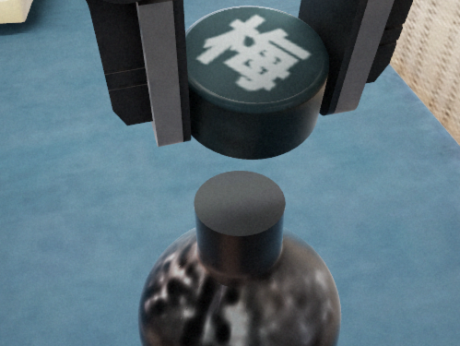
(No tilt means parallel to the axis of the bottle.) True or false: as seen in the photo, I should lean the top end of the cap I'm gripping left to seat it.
True
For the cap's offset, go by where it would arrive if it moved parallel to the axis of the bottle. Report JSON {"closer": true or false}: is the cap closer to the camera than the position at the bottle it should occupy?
{"closer": true}
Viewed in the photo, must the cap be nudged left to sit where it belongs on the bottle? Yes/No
Yes
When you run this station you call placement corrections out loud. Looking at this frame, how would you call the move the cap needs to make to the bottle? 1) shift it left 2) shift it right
1
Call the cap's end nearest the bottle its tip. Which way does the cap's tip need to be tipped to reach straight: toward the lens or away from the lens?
Toward the lens, by 11.5°.
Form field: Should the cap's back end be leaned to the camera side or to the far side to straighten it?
The back end should be leaned 11.5° to the far side.
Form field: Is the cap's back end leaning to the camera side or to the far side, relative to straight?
The back end leans 11.5° to the camera side.
